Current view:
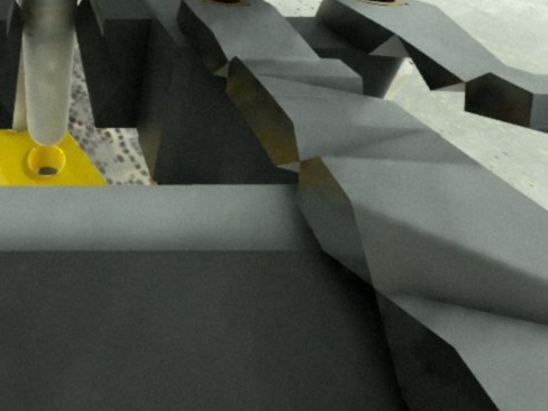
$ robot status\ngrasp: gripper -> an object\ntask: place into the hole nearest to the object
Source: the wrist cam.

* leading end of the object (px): (47, 134)
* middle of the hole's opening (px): (46, 159)
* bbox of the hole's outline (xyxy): [28, 144, 64, 174]
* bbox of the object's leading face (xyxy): [31, 122, 63, 148]
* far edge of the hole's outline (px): (46, 144)
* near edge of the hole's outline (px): (46, 175)
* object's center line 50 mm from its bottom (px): (48, 38)
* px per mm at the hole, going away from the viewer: 1.9
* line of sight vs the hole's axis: 35 degrees
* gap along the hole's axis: 19.7 mm
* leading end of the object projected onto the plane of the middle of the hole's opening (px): (47, 163)
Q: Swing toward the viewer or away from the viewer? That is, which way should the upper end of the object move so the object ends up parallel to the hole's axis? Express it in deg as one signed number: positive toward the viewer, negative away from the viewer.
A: -2
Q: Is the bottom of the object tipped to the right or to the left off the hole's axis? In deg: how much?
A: left, 1 degree
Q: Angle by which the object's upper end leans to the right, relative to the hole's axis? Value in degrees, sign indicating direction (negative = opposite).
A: 1
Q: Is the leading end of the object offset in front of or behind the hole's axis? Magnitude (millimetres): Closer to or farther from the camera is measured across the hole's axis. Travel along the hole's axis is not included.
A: in front, 2.1 mm
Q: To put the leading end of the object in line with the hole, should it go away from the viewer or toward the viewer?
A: away
